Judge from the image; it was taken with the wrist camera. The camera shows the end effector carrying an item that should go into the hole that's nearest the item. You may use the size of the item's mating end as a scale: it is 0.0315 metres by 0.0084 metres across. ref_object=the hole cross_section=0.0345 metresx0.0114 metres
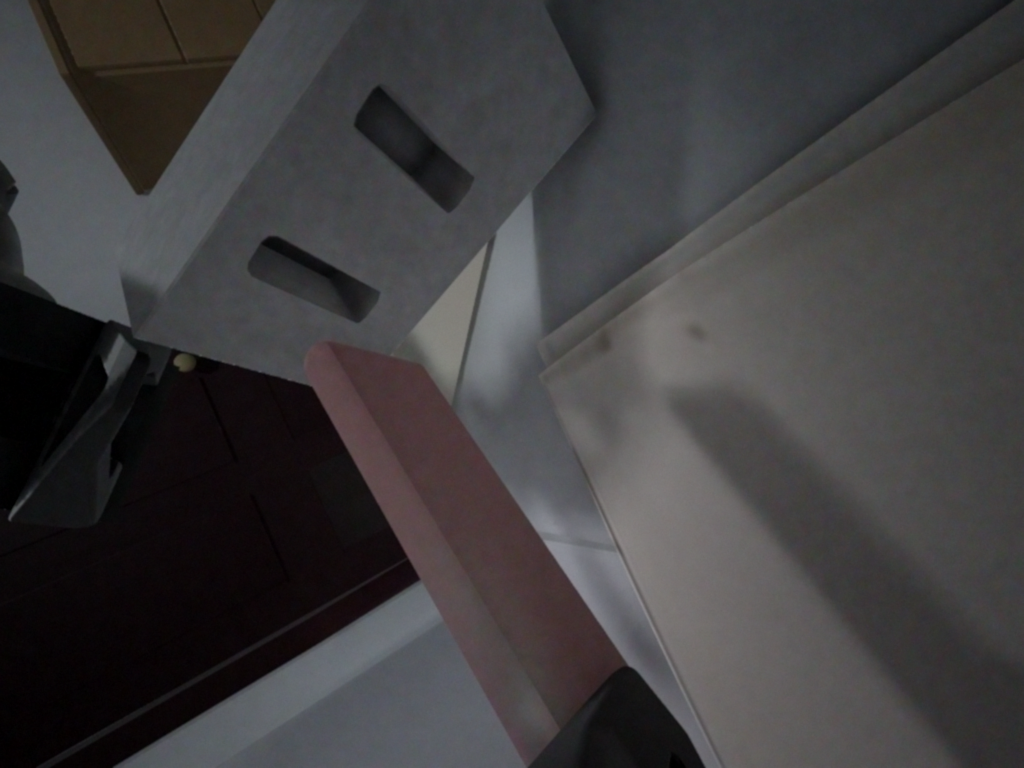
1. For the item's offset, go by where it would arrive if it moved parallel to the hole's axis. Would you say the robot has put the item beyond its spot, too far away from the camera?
No
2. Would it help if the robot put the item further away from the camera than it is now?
Yes
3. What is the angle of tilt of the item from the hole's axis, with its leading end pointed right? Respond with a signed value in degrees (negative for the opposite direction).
-1.3
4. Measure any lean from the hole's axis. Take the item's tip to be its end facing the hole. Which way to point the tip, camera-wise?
Away from the camera.
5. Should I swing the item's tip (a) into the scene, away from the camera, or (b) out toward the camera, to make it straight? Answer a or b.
a
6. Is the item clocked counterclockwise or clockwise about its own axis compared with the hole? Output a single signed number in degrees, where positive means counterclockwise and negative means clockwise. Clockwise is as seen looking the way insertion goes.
-1.5
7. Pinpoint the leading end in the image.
x=362, y=358
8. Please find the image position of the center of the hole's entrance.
x=320, y=284
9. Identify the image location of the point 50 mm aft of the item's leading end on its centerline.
x=502, y=575
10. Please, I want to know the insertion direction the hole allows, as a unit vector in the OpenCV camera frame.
[-0.55, -0.66, 0.51]
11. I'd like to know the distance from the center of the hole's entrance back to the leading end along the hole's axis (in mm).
33.3 mm
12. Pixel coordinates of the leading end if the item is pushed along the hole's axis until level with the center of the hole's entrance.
x=309, y=270
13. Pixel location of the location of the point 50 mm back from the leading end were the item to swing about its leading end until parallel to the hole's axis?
x=491, y=570
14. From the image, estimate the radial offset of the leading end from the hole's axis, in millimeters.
5.0 mm
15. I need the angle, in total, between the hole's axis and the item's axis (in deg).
11.7 deg
